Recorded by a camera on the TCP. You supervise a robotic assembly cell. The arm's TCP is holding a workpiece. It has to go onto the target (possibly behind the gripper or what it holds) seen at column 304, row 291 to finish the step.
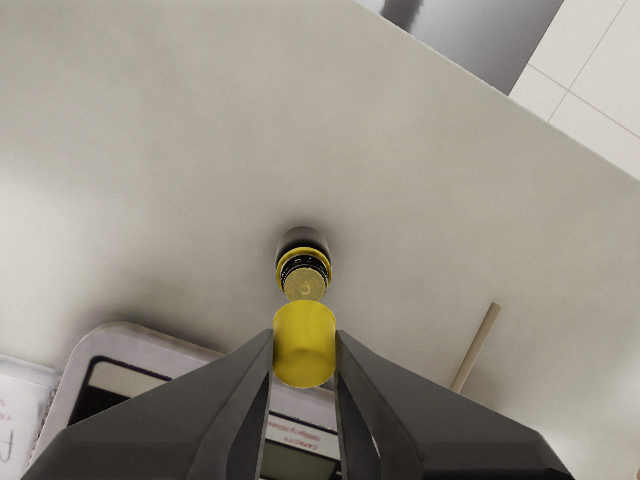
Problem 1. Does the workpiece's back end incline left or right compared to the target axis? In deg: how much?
2 degrees left
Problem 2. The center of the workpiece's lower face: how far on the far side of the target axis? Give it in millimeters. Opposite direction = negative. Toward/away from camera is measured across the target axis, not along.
7.4
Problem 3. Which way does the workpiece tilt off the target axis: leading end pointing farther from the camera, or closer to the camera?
closer
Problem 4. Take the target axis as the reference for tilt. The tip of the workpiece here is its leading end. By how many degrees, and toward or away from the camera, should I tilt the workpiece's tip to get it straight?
14 degrees, away from the camera.
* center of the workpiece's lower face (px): (304,323)
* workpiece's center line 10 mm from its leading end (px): (304,346)
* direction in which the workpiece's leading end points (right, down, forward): [-0.03, -0.51, 0.86]
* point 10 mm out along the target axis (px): (305,303)
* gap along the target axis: 10.6 mm
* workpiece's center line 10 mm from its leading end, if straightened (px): (305,340)
